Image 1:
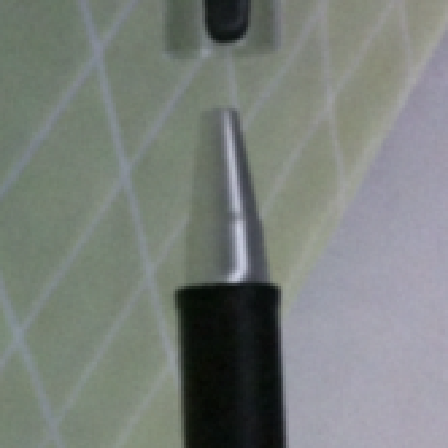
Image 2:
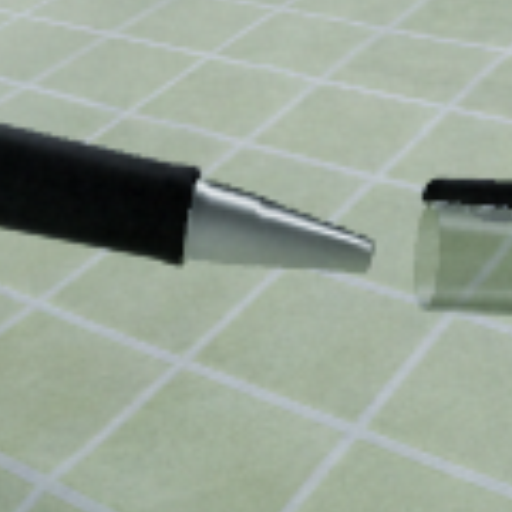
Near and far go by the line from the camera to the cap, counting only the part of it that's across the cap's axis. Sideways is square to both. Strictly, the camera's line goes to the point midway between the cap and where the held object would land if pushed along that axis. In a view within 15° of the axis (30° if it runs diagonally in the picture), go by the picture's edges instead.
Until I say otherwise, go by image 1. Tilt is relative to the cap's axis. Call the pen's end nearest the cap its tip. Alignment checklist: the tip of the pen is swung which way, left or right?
left

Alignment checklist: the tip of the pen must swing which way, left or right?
right

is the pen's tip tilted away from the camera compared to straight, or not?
yes

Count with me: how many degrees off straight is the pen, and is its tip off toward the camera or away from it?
9 degrees, away from the camera.
